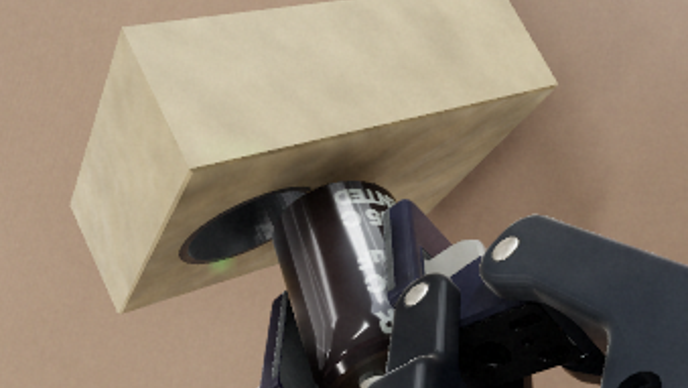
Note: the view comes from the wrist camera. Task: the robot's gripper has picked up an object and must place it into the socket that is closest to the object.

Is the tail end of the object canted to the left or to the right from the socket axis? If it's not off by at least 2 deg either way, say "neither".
Left
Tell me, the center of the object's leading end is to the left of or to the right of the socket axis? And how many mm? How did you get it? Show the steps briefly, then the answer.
Leading end at (335, 223), socket at (250, 226)
Gap along the axis ≈ 8.5 mm
Pushed straight in, it lands at (319, 192)
Its miss has a component of 77.1 px to the right
Scale that way ≈ 4.29 px/mm
Offset = 77.1 / 4.29 = 18.0 mm
Final answer: Right, 18.0 mm
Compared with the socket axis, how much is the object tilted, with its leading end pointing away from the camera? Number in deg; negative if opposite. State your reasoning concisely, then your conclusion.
If it were straight, the object would be seen about 74° from end-on
It's seen about 52° from end-on
Its tail end leans 74 - 52 = 22° nearer to the camera, so its leading end points further from the camera
Final answer: 22
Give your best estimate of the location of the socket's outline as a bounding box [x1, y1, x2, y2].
[187, 191, 310, 259]
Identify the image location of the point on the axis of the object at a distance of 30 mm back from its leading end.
(372, 328)
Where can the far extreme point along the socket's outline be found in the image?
(261, 243)
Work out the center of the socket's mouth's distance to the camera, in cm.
20.4 cm
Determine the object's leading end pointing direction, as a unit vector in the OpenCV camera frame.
[-0.30, -0.77, 0.56]
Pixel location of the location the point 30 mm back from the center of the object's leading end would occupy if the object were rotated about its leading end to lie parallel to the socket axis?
(393, 337)
